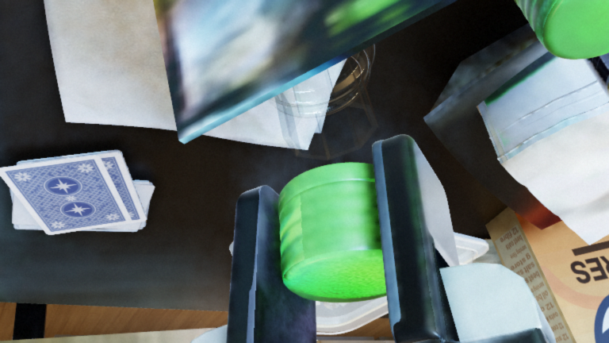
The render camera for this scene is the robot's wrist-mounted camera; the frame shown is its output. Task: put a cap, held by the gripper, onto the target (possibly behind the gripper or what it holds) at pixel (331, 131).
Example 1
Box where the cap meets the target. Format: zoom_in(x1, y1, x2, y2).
zoom_in(130, 0, 460, 330)
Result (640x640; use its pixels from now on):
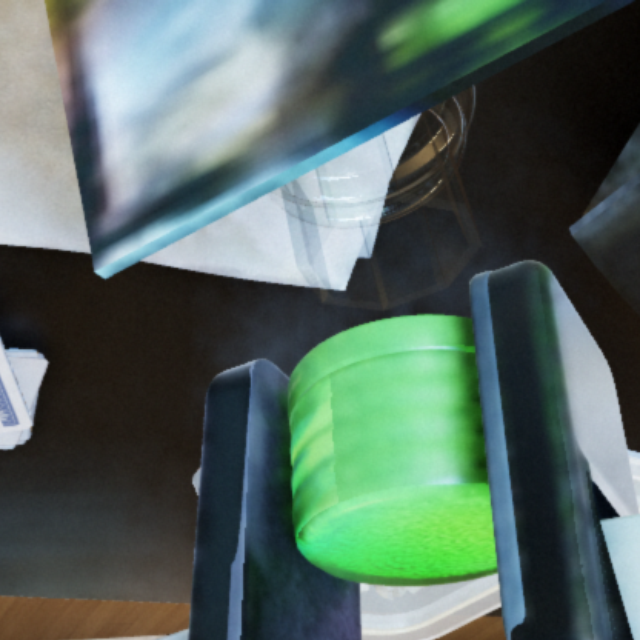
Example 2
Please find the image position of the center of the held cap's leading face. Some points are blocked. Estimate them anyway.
(413, 381)
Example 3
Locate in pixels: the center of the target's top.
(390, 255)
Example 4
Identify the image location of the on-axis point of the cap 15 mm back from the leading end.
(426, 518)
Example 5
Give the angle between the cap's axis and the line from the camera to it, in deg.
60.6°
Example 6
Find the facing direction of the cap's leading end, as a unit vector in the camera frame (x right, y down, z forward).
[-0.05, -0.84, 0.54]
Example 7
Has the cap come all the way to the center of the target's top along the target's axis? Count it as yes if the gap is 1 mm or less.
No
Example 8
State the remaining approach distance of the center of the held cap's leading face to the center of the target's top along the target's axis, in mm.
15.2 mm
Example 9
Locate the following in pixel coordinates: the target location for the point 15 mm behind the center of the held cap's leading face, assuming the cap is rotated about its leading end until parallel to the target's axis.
(447, 514)
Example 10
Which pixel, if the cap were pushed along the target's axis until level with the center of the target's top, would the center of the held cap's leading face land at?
(383, 266)
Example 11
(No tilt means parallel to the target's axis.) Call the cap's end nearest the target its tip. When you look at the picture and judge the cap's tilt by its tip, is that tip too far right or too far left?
The tip is too far right.
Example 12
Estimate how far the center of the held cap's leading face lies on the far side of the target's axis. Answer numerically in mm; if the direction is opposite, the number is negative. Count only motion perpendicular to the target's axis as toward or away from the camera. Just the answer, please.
1.5
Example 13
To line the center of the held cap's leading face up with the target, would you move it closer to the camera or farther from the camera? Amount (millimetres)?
Closer, 1.5 mm
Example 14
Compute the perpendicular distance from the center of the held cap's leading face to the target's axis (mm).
1.8 mm
